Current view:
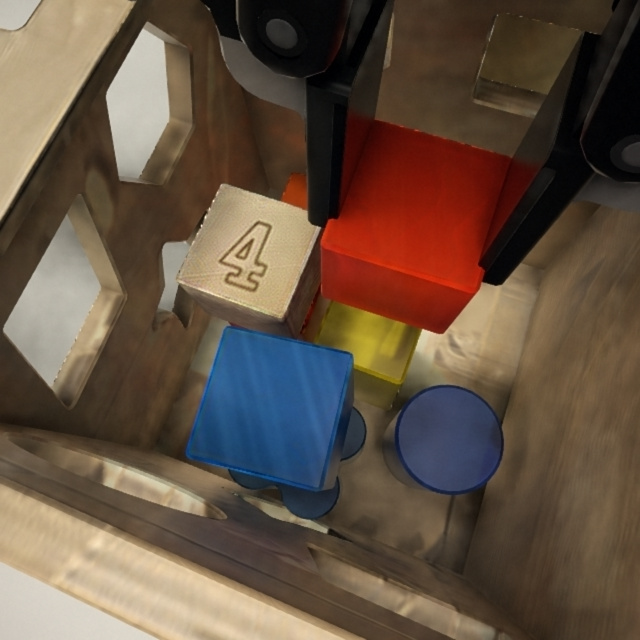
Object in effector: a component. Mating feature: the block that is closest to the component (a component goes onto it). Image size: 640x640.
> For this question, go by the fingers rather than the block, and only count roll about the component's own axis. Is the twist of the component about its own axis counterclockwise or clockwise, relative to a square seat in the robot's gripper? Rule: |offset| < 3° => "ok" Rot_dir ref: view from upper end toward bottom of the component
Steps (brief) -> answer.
Across its bottom, its midline runs from (339, 242) to (460, 279)
Square in the fingers, that would run from (339, 241) to (459, 280)
So it's rolled about 1° counterclockwise
=> ok

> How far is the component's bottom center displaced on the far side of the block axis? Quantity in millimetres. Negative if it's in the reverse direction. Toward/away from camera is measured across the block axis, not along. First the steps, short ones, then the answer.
Bottom at (399, 260), block at (372, 323)
Gap along the axis ≈ 34.7 mm
Pushed straight on, it lands at (389, 309)
Its miss has a component of 16.8 px away from the camera
Scale that way ≈ 3.28 px/mm
Offset = 16.8 / 3.28 = 5.1 mm
=> +5.1

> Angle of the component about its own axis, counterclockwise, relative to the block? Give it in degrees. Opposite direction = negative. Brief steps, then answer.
Across its bottom, its midline runs from (339, 242) to (460, 279)
Matched to the block, that would run from (340, 239) to (459, 282)
So it's rolled about 3° counterclockwise
=> +3

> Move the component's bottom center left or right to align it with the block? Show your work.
Bottom at (399, 260), block at (372, 323)
Gap along the axis ≈ 34.7 mm
Pushed straight on, it lands at (389, 309)
Its miss has a component of 14.9 px right
Scale that way ≈ 3.47 px/mm
Offset = 14.9 / 3.47 = 4.3 mm
=> Left

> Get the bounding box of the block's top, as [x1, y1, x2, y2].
[308, 265, 434, 385]

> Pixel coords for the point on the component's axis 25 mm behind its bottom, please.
(417, 205)

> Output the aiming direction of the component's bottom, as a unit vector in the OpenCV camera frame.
[0.01, 0.30, 0.96]

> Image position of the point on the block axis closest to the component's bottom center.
(377, 278)

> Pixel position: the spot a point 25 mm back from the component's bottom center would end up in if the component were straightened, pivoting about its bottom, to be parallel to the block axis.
(410, 205)
